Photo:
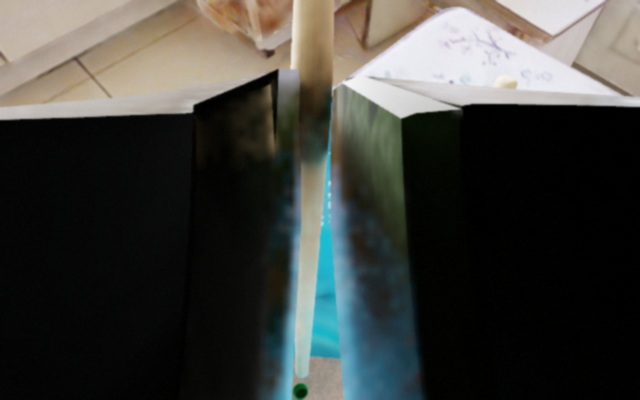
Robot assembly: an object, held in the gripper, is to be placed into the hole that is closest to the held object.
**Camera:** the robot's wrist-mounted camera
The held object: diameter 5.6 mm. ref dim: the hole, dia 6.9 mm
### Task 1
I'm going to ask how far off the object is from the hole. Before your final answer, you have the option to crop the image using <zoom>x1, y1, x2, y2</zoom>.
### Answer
<zoom>250, 300, 350, 400</zoom>
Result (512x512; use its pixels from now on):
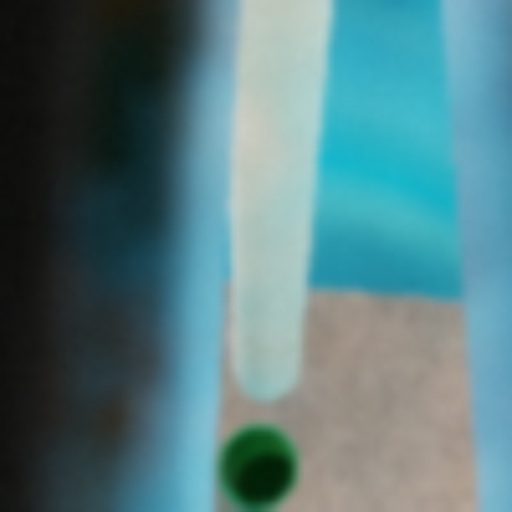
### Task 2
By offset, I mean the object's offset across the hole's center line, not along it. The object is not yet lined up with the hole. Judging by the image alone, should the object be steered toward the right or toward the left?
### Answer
Toward the left
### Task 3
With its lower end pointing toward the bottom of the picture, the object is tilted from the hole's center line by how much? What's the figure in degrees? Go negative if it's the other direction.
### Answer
1
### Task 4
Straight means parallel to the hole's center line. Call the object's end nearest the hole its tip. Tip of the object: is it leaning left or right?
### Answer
Left.
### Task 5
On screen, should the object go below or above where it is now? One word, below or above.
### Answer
below
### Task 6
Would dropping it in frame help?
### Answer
Yes
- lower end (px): (266, 369)
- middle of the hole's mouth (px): (258, 466)
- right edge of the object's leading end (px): (299, 369)
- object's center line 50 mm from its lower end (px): (271, 217)
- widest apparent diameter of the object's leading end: 68 px
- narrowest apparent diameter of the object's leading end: 65 px
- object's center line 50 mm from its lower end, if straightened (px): (217, 231)
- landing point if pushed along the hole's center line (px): (286, 425)
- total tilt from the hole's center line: 4°
